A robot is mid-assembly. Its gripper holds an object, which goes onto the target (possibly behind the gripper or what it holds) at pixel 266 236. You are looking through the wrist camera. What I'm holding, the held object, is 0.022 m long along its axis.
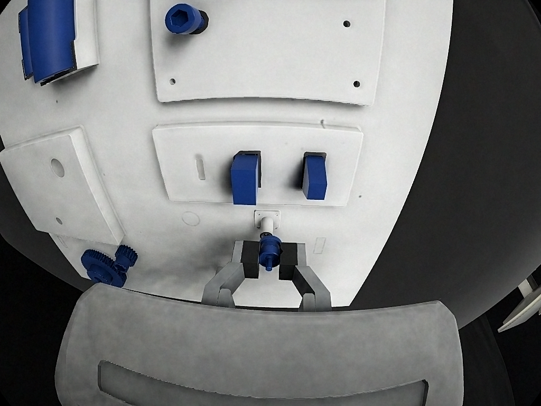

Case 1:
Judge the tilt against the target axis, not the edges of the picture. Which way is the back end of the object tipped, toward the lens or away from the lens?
Toward the lens
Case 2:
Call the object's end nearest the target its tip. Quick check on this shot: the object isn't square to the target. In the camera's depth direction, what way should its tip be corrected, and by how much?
Toward the camera, 7°
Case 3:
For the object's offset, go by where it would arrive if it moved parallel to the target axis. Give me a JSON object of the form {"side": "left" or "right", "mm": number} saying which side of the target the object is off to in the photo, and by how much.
{"side": "right", "mm": 2.9}
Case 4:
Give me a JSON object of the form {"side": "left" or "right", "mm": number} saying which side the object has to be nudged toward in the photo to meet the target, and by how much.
{"side": "left", "mm": 2.9}
